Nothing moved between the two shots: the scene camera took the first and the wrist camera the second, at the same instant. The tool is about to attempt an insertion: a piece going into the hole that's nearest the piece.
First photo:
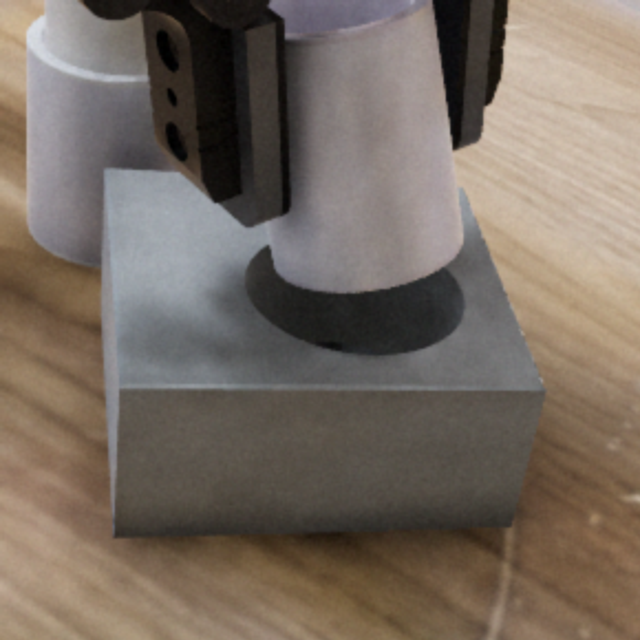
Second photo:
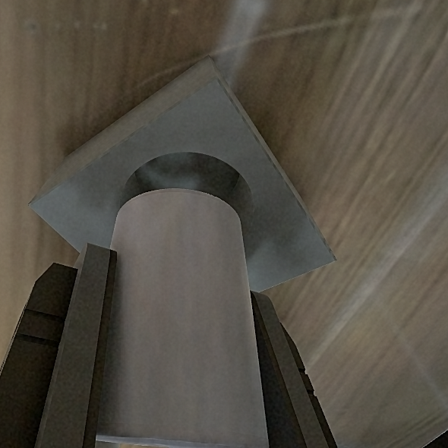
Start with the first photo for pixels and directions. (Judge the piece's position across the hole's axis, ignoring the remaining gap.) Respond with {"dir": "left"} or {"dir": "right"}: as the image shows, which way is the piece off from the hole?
{"dir": "right"}

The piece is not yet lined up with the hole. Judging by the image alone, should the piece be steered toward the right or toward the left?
Toward the left

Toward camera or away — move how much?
1.8 mm toward the camera.

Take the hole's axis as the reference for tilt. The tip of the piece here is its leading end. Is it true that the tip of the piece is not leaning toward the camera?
No

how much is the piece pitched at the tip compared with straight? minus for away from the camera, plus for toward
+7°

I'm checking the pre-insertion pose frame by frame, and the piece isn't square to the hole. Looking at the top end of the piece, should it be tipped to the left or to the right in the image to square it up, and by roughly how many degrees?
To the right, about 17°

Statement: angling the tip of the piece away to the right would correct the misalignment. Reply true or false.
false
